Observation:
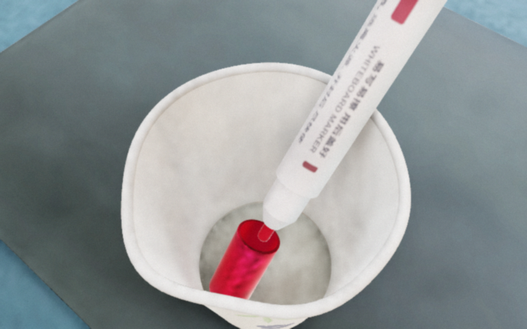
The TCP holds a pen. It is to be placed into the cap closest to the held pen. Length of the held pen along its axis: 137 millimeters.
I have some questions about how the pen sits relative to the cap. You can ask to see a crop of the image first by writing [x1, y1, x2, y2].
[200, 130, 370, 300]
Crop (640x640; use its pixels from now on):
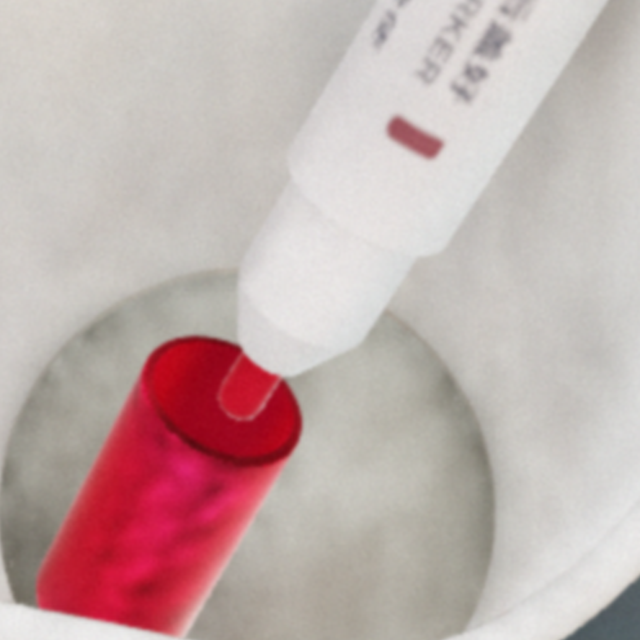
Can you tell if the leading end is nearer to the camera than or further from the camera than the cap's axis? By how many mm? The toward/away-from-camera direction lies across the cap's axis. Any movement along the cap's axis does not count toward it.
Nearer, 6.0 mm
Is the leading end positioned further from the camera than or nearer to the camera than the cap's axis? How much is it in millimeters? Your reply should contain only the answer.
Nearer, 6.0 mm
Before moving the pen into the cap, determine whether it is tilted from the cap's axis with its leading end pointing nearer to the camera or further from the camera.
Nearer
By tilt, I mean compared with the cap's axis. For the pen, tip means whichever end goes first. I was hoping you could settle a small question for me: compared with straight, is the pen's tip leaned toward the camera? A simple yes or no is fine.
Yes
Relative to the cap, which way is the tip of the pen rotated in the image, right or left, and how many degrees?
Left, 2.5 degrees
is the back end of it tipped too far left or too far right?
right
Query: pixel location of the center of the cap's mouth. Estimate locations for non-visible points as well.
x=224, y=397
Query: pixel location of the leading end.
x=233, y=410
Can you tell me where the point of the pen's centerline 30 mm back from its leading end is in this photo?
x=404, y=138
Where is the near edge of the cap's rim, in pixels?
x=198, y=442
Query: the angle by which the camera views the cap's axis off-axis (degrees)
49.3°
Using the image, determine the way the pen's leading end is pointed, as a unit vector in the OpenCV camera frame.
[-0.45, 0.78, 0.44]
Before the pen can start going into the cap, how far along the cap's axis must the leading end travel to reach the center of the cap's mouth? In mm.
4.3 mm
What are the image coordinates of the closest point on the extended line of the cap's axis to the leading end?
x=242, y=364
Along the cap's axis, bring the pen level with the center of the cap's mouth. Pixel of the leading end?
x=214, y=443
